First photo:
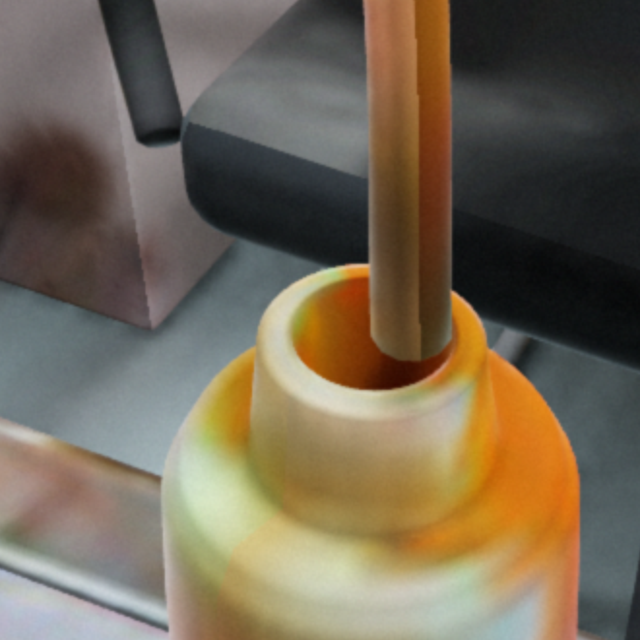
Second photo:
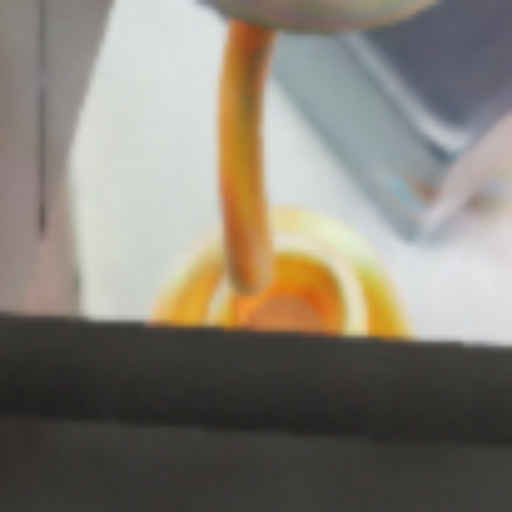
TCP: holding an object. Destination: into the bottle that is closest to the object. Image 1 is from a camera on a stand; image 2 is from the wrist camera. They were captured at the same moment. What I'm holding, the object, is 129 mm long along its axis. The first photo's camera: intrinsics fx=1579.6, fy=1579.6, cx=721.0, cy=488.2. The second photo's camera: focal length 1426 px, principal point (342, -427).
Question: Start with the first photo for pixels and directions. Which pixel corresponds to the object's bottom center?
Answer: (412, 336)
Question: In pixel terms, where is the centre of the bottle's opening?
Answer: (373, 332)
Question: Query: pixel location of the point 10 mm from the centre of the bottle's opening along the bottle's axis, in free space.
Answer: (372, 246)
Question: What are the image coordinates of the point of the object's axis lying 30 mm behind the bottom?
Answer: (384, 54)
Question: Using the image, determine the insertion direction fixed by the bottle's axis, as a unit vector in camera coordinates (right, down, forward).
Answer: [-0.15, 0.66, 0.73]
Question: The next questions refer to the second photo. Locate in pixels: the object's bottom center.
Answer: (249, 275)
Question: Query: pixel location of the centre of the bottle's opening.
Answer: (292, 307)
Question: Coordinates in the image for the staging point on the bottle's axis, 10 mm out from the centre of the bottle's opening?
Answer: (297, 283)
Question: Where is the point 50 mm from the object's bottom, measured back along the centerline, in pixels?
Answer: (272, 73)
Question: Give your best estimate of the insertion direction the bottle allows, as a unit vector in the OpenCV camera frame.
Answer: [-0.10, 0.68, 0.72]
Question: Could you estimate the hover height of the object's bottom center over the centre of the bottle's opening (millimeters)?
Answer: 5 mm
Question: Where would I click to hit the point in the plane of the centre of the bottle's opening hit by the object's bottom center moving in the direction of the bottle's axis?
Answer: (247, 287)
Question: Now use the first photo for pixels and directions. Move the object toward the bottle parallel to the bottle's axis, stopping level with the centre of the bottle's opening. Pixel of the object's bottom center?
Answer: (412, 377)
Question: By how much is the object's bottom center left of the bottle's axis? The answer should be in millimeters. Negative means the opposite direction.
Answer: -3
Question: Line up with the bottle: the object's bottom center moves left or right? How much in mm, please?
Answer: Left, 3 mm
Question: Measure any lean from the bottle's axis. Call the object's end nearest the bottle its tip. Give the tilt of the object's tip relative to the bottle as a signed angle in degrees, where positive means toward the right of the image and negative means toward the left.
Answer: +4°
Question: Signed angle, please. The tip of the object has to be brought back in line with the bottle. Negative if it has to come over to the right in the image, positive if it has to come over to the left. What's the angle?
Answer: 4°
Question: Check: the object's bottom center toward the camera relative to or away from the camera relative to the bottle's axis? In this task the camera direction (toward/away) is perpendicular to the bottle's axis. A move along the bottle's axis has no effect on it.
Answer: Toward
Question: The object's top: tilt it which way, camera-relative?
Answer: Away from the camera.
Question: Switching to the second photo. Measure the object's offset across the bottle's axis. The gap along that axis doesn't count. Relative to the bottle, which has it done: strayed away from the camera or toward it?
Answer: away
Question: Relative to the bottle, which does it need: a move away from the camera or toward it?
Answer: toward
